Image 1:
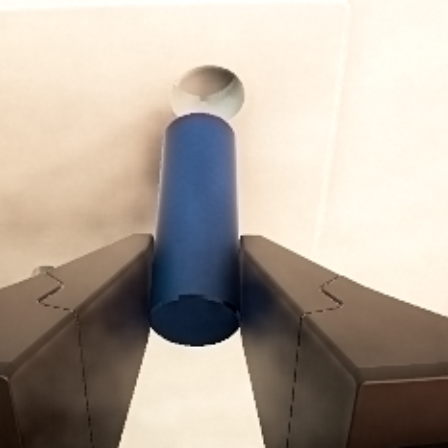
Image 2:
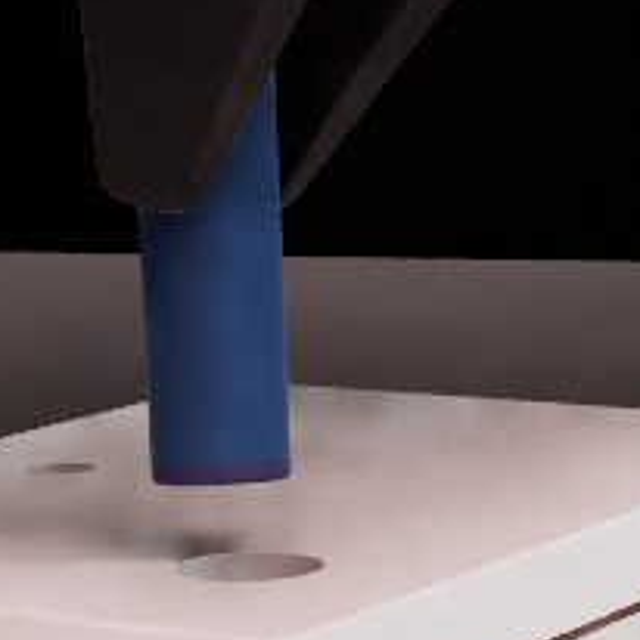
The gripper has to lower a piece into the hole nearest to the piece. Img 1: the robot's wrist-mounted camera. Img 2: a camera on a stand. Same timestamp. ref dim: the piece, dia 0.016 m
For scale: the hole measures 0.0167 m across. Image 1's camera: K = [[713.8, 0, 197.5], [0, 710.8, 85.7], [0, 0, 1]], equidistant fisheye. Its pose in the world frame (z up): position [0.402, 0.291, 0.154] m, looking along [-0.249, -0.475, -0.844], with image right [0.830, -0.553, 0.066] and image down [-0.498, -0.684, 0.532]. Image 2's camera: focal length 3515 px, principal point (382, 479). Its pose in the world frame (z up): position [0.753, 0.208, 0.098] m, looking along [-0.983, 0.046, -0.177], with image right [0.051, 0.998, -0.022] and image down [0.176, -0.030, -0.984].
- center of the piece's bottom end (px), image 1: (199, 139)
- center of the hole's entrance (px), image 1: (207, 97)
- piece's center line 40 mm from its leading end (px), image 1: (195, 282)
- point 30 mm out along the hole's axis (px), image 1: (219, 181)
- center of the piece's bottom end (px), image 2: (221, 480)
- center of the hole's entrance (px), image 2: (249, 565)
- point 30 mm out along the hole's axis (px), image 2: (241, 304)
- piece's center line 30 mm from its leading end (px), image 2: (209, 218)
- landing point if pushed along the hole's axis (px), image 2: (224, 558)
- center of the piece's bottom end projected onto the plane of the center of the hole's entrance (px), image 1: (197, 116)

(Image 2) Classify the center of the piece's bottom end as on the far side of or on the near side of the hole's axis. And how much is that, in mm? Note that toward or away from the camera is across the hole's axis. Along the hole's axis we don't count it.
far side, 4.8 mm

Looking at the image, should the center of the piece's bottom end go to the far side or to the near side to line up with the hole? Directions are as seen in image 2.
near side

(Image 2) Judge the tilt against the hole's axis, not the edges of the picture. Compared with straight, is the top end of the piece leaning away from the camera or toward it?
Away

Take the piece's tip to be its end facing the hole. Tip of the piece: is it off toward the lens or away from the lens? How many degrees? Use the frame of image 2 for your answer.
Toward the lens, 6°

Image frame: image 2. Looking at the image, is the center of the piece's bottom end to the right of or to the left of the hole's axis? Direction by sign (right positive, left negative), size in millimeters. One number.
-2.8

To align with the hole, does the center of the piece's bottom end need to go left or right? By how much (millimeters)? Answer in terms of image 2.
right, 2.8 mm
